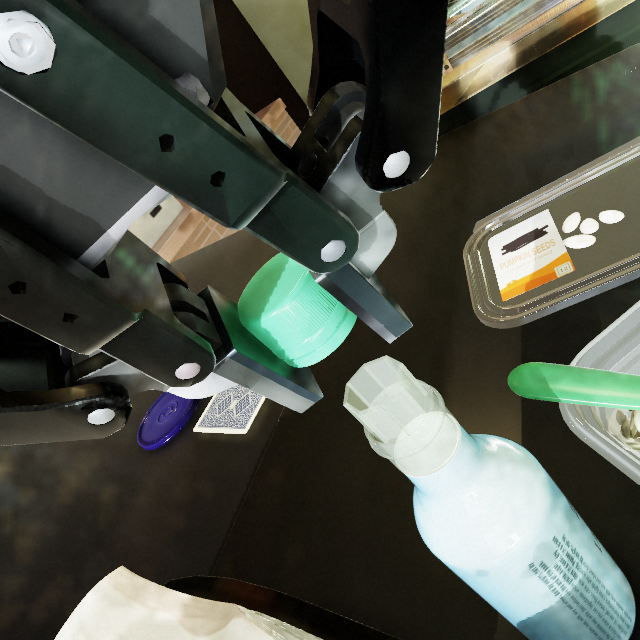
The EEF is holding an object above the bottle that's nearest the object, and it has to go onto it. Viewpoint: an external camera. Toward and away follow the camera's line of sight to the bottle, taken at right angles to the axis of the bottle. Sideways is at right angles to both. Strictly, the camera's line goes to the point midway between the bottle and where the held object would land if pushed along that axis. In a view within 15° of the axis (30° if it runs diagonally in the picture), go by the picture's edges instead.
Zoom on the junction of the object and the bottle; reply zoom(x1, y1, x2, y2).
zoom(230, 240, 440, 450)
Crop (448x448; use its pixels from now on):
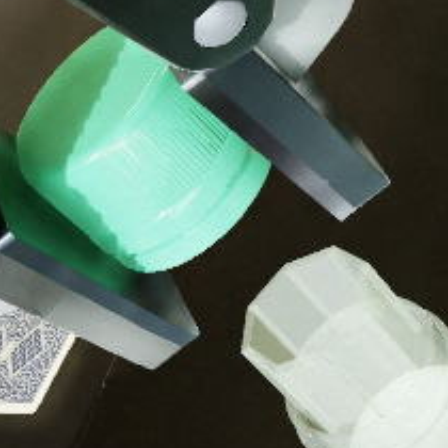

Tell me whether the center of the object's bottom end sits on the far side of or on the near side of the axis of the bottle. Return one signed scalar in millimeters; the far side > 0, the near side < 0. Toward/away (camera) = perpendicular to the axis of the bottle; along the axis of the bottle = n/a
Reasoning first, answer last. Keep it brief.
Lower end at (192, 186), bottle at (303, 308)
Gap along the axis ≈ 26.2 mm
Pushed straight on, it lands at (310, 313)
Its miss has a component of 7.9 px to the near side
Scale that way ≈ 4.7 px/mm
Offset = 7.9 / 4.7 = 1.7 mm
Answer: -1.7

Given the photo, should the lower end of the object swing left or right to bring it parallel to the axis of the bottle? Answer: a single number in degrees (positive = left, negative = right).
3

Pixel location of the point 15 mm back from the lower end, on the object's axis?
(110, 108)

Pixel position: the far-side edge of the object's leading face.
(158, 149)

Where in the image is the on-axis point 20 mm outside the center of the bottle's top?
(216, 213)

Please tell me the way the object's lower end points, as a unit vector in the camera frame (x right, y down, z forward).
[0.63, 0.60, 0.50]
